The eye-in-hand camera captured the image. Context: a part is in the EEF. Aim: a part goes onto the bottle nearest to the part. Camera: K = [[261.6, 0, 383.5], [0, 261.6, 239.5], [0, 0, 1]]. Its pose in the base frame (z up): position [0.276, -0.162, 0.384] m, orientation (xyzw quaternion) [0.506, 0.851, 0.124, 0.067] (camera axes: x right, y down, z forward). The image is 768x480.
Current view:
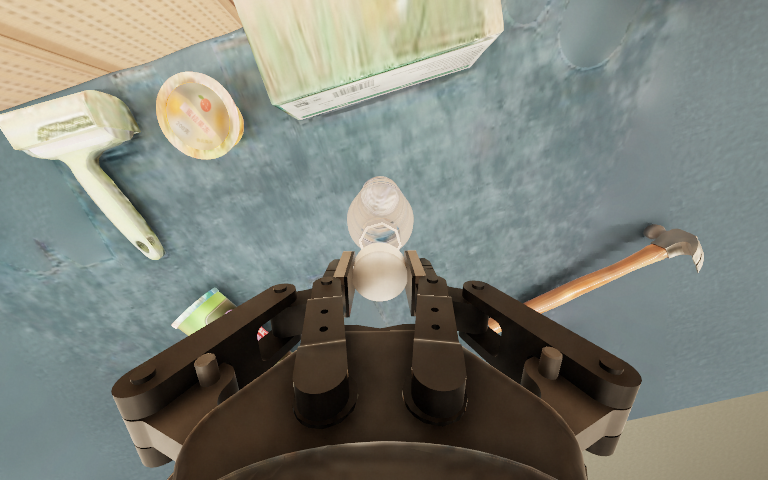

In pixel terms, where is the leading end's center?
x=379, y=266
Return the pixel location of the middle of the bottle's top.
x=380, y=243
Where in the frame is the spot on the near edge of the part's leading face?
x=380, y=242
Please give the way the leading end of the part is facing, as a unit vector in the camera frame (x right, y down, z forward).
[-0.01, -0.33, 0.94]
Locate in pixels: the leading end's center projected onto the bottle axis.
x=380, y=244
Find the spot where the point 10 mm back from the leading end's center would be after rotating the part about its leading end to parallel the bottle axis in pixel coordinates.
x=379, y=273
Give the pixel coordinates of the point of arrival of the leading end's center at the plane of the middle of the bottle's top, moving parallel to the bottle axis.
x=379, y=265
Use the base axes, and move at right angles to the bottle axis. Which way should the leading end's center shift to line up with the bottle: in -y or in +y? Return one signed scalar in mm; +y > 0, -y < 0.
-6.4
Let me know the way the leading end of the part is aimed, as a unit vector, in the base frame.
[-0.05, -0.03, -1.00]
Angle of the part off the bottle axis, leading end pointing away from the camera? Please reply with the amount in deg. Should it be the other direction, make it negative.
-3
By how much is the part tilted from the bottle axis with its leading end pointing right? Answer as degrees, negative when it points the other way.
0
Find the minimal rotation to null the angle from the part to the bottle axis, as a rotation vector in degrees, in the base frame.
[2, -3, 0]
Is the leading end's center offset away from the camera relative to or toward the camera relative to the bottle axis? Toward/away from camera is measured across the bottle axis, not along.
away
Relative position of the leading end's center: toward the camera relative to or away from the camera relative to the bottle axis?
away
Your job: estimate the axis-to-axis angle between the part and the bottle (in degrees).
3
